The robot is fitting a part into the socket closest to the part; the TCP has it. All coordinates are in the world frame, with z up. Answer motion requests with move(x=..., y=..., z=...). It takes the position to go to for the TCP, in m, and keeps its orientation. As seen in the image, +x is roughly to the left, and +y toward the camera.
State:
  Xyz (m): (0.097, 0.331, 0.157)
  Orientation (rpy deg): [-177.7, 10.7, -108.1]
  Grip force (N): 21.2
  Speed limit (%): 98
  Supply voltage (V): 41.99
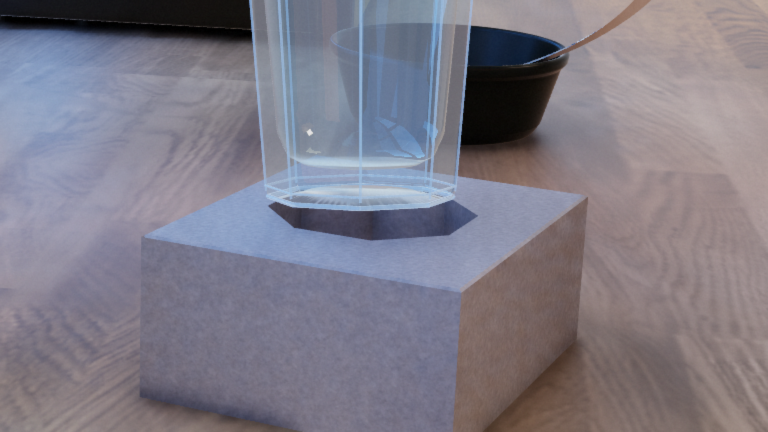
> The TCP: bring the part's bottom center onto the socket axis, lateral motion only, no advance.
move(x=0.093, y=0.329, z=0.157)
